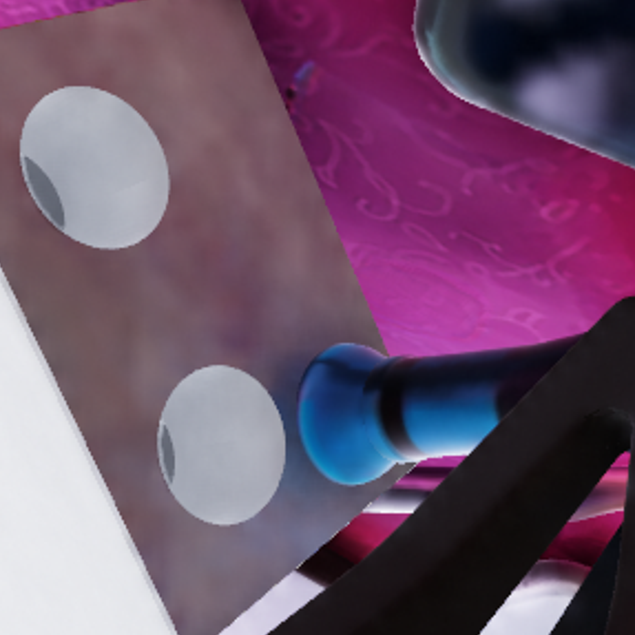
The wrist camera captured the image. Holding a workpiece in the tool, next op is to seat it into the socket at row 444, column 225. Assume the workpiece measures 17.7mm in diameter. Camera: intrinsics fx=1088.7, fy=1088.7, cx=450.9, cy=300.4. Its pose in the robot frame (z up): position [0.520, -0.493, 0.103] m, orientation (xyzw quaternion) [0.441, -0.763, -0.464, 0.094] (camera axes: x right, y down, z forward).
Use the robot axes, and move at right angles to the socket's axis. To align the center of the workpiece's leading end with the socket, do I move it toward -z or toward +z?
+z
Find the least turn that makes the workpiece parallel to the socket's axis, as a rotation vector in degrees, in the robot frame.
[3, 0, 0]
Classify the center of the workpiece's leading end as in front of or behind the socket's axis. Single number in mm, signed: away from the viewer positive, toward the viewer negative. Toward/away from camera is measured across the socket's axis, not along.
15.9
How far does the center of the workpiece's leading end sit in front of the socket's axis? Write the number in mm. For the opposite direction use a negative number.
-15.9
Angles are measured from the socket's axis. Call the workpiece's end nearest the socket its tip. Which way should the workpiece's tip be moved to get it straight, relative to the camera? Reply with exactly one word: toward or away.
toward
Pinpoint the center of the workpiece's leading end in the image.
(346, 413)
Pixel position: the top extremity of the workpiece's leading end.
(338, 343)
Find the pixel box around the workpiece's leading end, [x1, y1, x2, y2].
[292, 343, 396, 485]
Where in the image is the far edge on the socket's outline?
(284, 434)
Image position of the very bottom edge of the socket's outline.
(236, 523)
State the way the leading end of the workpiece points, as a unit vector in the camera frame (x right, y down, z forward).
[-0.75, 0.13, 0.65]
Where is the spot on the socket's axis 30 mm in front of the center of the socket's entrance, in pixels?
(416, 414)
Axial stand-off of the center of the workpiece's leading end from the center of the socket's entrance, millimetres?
4.4 mm
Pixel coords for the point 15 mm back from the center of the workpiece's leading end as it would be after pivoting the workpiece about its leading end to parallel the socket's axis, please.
(436, 398)
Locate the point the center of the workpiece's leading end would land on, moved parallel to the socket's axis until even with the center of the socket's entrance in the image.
(322, 417)
